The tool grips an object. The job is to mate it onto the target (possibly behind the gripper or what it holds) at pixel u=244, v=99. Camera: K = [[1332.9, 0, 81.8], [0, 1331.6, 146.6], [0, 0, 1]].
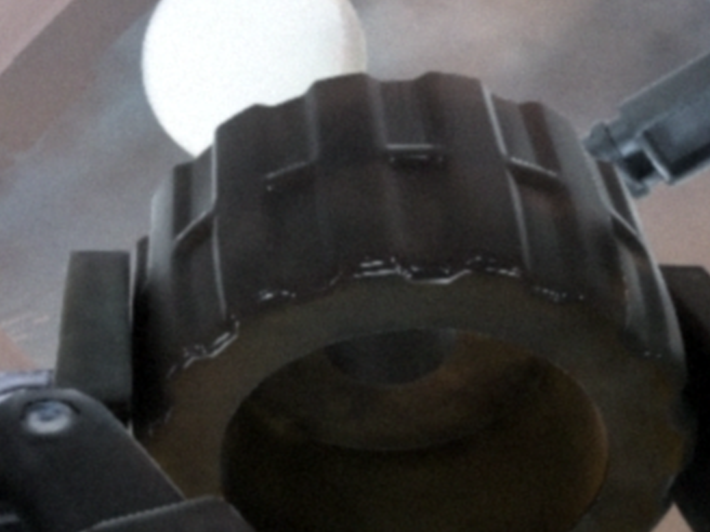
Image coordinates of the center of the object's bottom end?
[379, 272]

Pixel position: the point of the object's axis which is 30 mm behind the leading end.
[407, 457]

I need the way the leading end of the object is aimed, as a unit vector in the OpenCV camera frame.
[0.08, -0.58, 0.81]

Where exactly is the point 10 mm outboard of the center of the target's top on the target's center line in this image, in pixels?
[238, 123]

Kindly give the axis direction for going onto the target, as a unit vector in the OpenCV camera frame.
[0.19, -0.38, 0.91]

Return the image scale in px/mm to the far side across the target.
6.1

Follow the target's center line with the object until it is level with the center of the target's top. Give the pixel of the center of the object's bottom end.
[377, 151]

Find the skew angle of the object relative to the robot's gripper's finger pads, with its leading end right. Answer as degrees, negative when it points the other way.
+2

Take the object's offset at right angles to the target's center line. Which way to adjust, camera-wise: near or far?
Near.

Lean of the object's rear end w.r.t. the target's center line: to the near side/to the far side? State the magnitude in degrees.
far side, 13 degrees

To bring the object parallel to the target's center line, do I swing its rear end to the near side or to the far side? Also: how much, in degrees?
near side, 13 degrees

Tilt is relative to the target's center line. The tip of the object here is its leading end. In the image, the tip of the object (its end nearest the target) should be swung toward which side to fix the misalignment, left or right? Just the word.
right

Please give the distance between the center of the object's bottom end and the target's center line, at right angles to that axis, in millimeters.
21.5 mm
